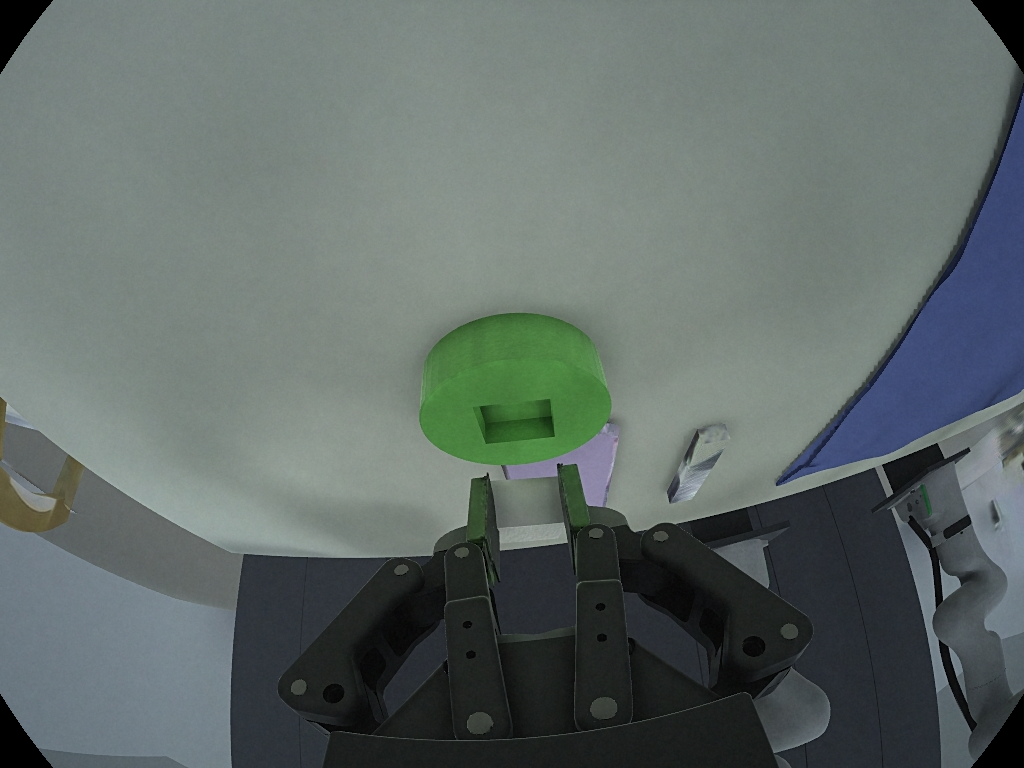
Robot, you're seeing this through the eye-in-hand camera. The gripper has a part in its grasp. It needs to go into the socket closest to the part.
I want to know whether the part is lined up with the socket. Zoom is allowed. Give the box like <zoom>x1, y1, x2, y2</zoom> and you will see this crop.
<zoom>390, 350, 620, 580</zoom>
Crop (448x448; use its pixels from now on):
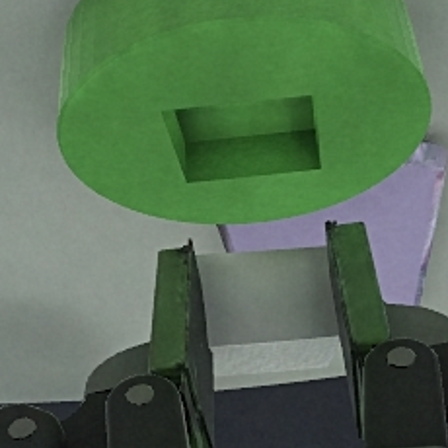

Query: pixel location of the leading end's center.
(258,272)

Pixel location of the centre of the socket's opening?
(246,142)

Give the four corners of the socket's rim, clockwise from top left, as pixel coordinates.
(161,110), (321,94), (320,169), (181,183)

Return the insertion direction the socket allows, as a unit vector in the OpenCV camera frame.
[-0.07, -0.79, 0.61]

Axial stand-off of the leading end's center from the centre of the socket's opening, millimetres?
29.5 mm

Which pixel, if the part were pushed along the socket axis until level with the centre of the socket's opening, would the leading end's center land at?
(248,162)

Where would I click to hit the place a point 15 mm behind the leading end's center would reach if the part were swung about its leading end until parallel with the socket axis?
(264,334)

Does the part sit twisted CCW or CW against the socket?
It sits twisted 8° CW.

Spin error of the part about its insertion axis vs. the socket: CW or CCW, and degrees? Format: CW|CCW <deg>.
CW 8

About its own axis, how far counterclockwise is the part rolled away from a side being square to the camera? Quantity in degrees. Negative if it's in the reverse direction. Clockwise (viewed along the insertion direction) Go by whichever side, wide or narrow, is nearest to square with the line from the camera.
-7

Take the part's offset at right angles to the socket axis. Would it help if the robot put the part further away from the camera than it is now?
No

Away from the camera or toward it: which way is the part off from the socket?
away

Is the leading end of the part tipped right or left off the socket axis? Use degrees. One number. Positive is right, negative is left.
-1

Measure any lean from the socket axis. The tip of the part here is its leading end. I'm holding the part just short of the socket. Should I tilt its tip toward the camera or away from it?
Away from the camera.

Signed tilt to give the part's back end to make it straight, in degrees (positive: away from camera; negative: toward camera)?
-3°

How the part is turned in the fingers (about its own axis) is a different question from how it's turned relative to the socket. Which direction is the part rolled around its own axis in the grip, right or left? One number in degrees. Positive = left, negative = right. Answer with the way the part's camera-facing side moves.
-10
